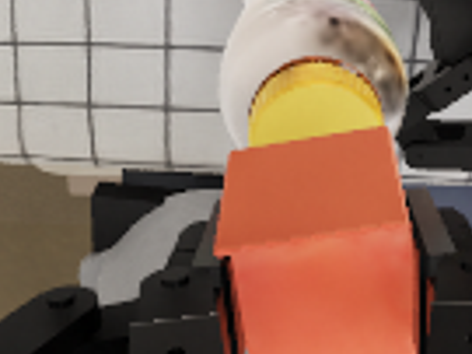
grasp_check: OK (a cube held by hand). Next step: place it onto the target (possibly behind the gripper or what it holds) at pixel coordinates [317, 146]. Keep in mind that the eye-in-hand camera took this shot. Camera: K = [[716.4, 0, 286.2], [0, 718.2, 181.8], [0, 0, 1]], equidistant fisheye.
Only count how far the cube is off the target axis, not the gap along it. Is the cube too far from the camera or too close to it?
Too close to the camera, by 4 mm.

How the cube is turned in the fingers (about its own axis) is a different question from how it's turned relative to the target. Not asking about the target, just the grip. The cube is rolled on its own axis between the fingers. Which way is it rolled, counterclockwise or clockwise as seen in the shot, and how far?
Counterclockwise, 7°

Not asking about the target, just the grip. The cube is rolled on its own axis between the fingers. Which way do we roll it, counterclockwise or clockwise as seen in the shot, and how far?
Clockwise, 7°

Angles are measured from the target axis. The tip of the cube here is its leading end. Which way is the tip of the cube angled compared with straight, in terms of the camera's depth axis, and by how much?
Toward the camera, 7°

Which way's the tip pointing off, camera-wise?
Toward the camera.
